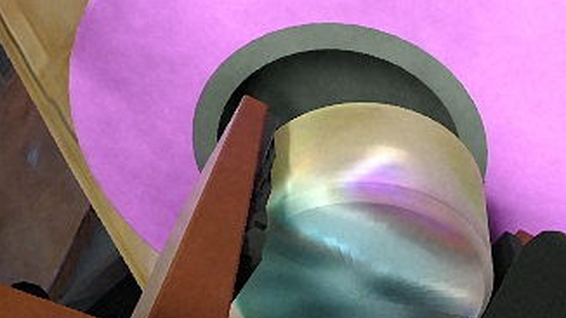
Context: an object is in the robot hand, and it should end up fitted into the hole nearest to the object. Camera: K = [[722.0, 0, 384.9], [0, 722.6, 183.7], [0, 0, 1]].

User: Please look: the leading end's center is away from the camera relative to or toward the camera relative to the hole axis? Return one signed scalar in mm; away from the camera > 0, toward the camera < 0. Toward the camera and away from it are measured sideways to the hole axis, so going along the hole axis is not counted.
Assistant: 4
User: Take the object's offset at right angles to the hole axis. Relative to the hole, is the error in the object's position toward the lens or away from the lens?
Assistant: Away from the lens
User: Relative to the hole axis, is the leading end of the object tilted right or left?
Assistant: Left
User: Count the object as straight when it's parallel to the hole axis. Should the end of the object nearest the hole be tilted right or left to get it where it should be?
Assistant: right
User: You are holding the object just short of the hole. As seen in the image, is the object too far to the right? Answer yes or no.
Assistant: Yes
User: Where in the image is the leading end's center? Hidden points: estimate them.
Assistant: x=362, y=206
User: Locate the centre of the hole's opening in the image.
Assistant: x=338, y=160
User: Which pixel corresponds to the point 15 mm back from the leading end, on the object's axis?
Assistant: x=360, y=263
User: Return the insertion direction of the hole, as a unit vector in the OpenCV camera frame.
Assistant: [0.08, -0.65, 0.75]
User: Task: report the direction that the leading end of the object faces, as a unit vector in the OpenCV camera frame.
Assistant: [0.01, -0.65, 0.76]
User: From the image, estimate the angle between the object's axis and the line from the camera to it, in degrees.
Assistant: 42
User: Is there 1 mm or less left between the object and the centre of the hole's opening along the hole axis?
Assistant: No
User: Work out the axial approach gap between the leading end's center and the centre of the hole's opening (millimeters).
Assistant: 8
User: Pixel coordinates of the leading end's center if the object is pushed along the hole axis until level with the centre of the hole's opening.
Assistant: x=367, y=179
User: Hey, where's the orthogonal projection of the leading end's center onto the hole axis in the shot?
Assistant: x=332, y=187
